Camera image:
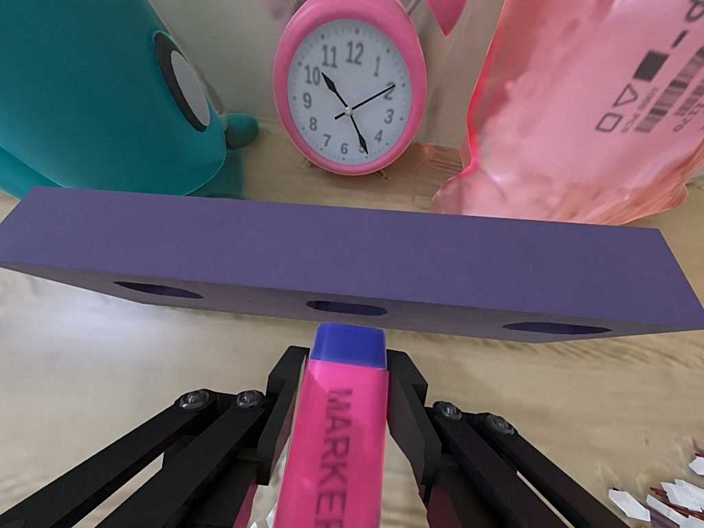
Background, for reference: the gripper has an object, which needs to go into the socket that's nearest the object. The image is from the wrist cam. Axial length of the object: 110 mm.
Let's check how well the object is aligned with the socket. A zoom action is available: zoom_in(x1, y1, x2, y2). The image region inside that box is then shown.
zoom_in(150, 188, 490, 528)
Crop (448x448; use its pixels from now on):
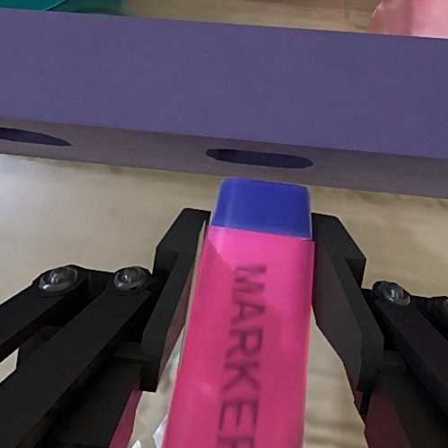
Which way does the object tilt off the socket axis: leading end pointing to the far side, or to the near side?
far side
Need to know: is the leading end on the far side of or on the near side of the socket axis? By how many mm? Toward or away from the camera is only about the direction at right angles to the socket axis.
0.0 mm
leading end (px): (265,185)
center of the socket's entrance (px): (258,159)
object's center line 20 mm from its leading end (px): (255,275)
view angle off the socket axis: 78°
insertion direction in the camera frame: [0.10, -0.91, 0.40]
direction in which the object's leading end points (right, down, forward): [0.11, -0.88, 0.46]
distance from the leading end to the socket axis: 2.5 mm
